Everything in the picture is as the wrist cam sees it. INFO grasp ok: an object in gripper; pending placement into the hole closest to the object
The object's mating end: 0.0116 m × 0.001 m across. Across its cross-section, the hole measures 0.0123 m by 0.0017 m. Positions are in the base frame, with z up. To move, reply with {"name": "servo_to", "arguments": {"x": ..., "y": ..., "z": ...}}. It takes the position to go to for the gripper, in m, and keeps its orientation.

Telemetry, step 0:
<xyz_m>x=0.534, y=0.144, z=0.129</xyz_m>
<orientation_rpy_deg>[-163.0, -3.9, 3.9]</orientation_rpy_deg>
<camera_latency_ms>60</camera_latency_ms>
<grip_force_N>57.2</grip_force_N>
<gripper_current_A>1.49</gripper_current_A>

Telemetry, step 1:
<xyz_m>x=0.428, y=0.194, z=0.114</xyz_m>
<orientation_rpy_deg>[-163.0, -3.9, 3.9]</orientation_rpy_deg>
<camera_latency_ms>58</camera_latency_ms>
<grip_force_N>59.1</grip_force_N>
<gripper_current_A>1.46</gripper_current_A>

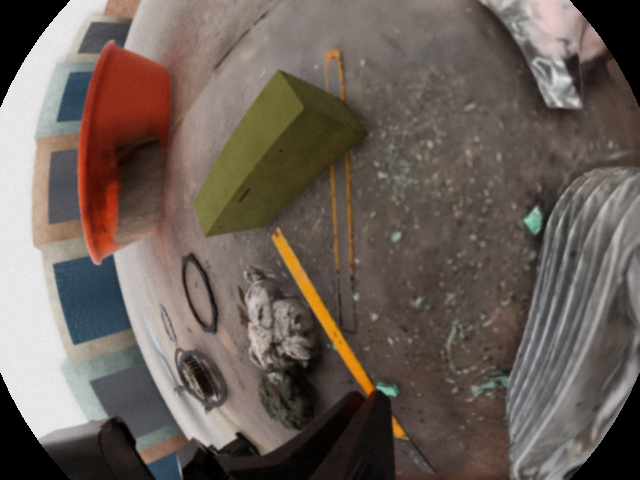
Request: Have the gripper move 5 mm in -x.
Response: {"name": "servo_to", "arguments": {"x": 0.423, "y": 0.194, "z": 0.114}}

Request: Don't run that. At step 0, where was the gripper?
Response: x=0.534, y=0.144, z=0.129
